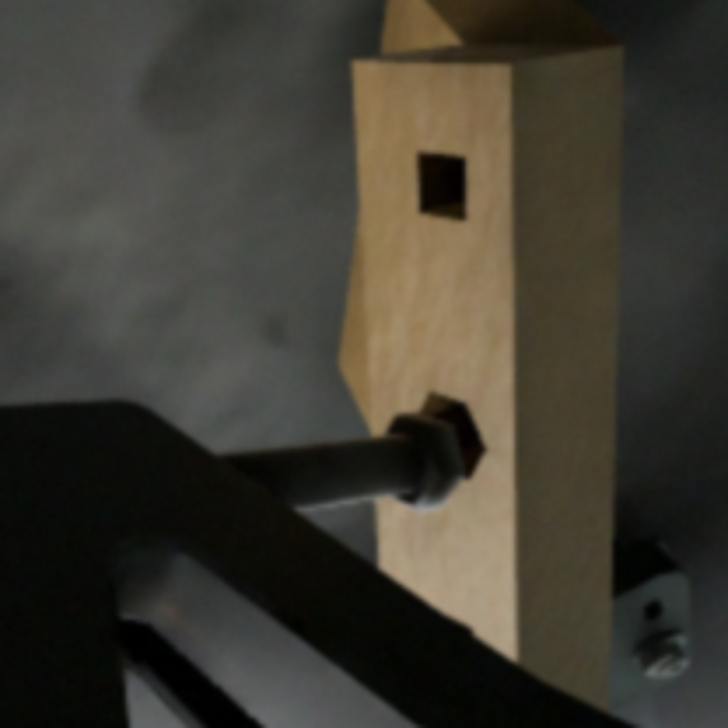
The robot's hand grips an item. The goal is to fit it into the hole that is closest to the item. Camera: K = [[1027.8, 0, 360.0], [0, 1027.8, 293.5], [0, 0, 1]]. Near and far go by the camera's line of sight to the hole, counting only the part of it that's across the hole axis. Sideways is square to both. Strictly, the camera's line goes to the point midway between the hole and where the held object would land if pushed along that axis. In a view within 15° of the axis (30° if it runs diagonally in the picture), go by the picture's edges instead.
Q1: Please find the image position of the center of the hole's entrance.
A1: [449, 436]

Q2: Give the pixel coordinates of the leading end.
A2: [434, 459]

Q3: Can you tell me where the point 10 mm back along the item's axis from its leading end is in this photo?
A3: [356, 469]

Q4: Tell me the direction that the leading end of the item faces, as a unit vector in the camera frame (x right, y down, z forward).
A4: [0.74, 0.02, 0.68]

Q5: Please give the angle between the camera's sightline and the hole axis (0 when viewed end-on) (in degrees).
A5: 48

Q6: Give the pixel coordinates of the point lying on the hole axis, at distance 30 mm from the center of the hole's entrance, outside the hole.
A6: [229, 545]

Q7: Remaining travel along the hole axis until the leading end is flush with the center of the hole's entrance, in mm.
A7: 11.5 mm

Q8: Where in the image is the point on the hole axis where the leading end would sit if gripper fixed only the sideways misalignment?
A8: [374, 473]

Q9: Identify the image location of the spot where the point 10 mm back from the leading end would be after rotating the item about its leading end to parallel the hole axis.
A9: [358, 497]

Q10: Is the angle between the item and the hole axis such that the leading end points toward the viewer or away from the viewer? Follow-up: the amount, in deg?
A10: 7 degrees away

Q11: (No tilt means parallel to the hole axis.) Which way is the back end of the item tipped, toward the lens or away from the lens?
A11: Toward the lens

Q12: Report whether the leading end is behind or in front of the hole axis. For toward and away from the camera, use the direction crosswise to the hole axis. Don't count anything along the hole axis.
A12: In front

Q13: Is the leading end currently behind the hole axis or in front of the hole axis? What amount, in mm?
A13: 9.3 mm in front
